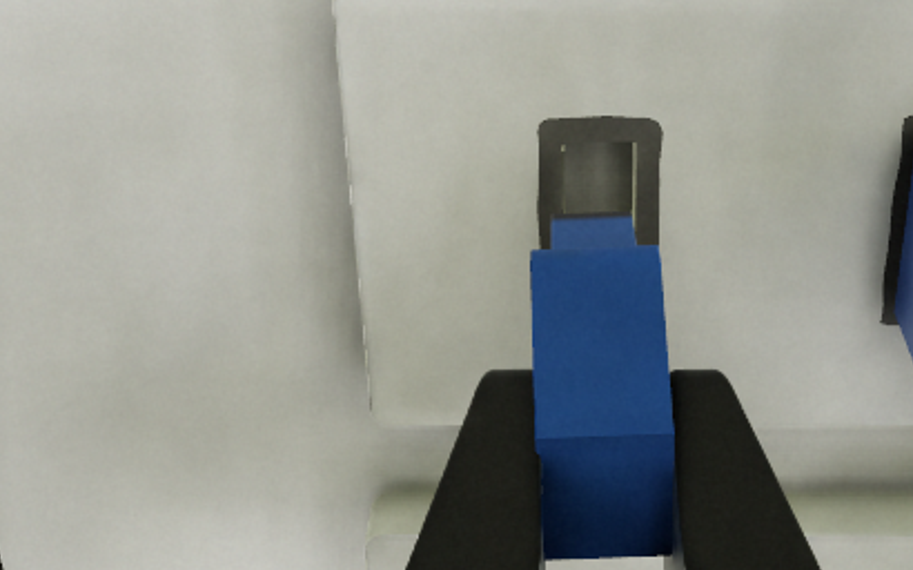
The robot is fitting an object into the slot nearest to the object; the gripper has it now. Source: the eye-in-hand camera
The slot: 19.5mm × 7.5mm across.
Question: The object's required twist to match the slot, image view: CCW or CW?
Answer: CW
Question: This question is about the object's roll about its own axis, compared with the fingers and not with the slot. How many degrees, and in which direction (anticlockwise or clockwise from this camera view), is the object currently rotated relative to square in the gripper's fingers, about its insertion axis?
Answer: 2°, anticlockwise
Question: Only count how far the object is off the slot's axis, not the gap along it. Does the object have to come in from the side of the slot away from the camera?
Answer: No
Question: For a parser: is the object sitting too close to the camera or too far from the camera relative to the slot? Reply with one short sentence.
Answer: It is too close to the camera.
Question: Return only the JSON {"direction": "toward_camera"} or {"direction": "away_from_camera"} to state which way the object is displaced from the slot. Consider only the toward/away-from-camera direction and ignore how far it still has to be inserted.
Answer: {"direction": "toward_camera"}
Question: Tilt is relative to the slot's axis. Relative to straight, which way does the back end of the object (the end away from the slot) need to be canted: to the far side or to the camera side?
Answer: Far side
